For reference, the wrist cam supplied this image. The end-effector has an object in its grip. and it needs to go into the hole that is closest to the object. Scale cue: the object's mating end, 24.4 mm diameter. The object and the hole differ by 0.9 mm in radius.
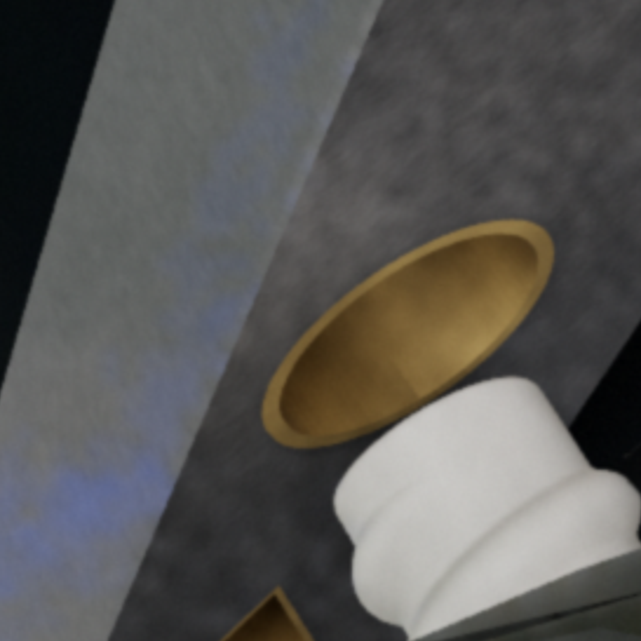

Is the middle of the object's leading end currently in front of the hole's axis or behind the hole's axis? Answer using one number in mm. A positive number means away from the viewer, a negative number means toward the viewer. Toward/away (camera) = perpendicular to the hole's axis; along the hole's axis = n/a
0
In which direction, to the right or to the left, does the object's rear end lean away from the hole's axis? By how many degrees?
3° left
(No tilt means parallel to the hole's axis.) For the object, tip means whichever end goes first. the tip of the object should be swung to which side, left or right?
left
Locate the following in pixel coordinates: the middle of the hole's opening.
(412, 338)
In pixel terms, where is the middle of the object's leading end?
(436, 447)
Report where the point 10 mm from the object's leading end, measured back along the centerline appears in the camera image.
(496, 543)
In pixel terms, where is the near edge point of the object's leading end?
(410, 412)
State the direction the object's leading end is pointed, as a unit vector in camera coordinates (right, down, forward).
[-0.53, -0.78, 0.34]
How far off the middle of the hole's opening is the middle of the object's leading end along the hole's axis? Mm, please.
9 mm
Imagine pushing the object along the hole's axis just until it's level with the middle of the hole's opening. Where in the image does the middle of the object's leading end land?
(377, 363)
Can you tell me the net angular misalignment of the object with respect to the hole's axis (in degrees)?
3
